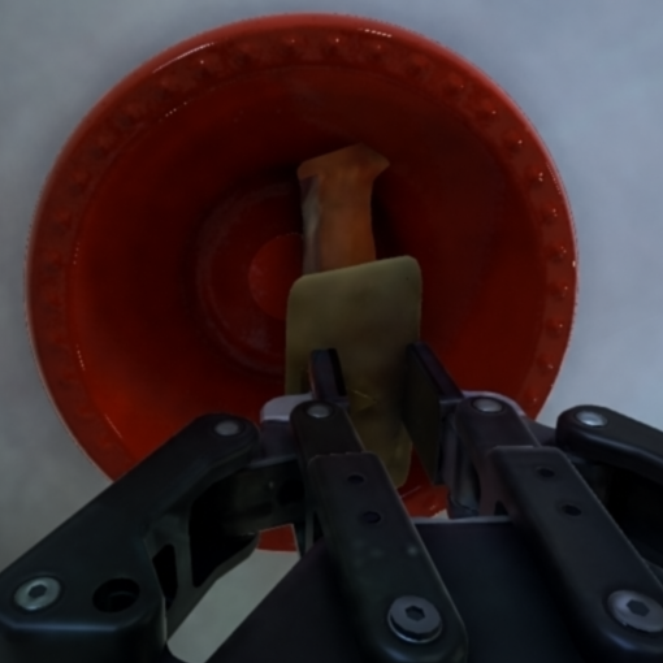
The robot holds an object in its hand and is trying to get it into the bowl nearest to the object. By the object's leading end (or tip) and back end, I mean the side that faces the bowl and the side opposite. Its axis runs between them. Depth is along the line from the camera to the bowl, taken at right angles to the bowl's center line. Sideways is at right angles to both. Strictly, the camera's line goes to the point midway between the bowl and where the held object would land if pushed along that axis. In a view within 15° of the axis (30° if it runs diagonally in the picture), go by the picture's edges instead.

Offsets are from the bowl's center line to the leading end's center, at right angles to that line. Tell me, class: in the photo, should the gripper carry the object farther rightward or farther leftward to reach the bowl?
It should carry it farther leftward.
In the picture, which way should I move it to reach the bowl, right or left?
left
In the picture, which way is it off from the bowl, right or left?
right
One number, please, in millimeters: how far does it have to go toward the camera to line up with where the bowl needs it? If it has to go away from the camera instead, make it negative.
+21 mm
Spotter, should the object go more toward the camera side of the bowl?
Yes
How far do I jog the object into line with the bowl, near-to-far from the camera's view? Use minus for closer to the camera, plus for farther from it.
-21 mm
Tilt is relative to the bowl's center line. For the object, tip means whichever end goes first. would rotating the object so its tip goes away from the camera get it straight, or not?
yes
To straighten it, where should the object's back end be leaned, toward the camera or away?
It should be leaned toward the camera.
